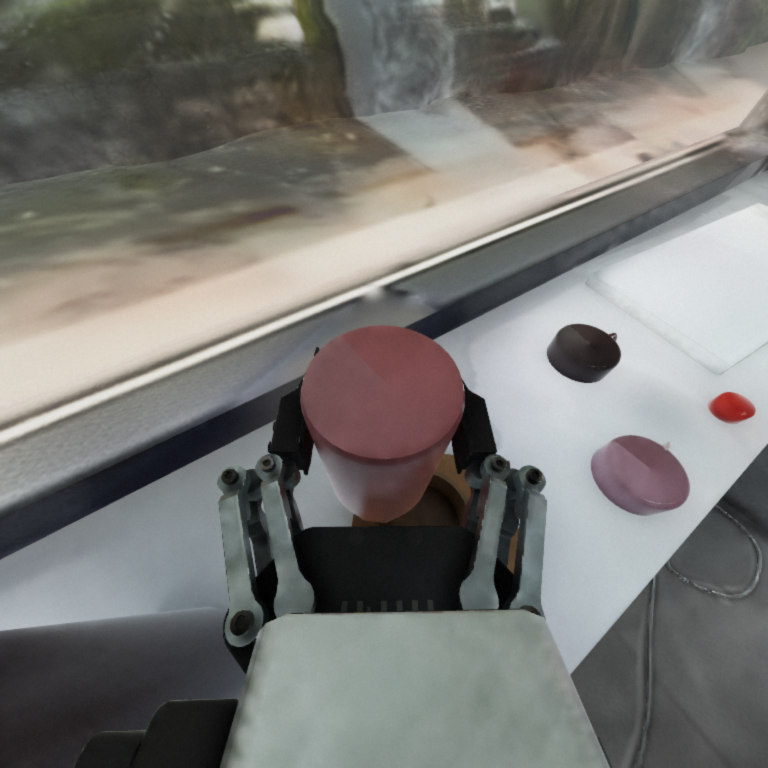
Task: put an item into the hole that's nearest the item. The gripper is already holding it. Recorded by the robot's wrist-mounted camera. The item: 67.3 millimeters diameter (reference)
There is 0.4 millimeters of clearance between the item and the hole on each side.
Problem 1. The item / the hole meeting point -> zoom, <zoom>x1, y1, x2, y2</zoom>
<zoom>170, 290, 460, 580</zoom>
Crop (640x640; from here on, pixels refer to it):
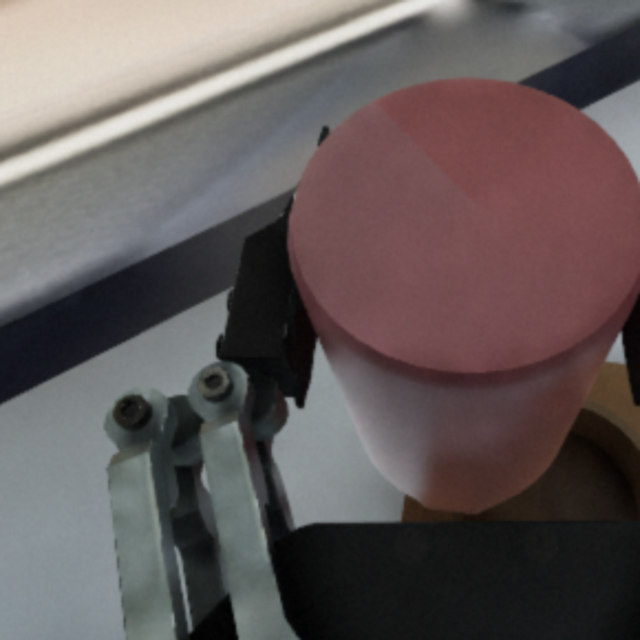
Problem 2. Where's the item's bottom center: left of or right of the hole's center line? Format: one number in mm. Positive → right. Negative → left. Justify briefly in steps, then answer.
Bottom at [462, 419], hole at [560, 501]
Gap along the axis ≈ 13.6 mm
Pushed straight in, it lands at [462, 430]
Its miss has a component of 96.1 px left
Scale that way ≈ 2.83 px/mm
Offset = 96.1 / 2.83 = 34.0 mm
Final answer: -34.0
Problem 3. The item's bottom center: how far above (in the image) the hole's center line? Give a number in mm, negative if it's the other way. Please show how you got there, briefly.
Bottom at [462, 419], hole at [560, 501]
Gap along the axis ≈ 13.6 mm
Pushed straight in, it lands at [462, 430]
Its miss has a component of 70.1 px up in the image
Scale that way ≈ 2.96 px/mm
Offset = 70.1 / 2.96 = 23.7 mm
Final answer: 23.7
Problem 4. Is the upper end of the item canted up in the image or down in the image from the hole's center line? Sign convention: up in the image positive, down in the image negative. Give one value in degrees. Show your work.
Bottom at [462, 419]
50 mm back along its center line: [463, 366]
If it were straight, that would be at [461, 367]
The difference has a component of 0.5 px up in the image
At about 3.39 px/mm, that's 0.5 / 3.39 = 0.1 mm
Its upper end leans asin(0.1 / 50) = 0° that way
Final answer: 0
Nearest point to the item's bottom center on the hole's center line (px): [565, 493]
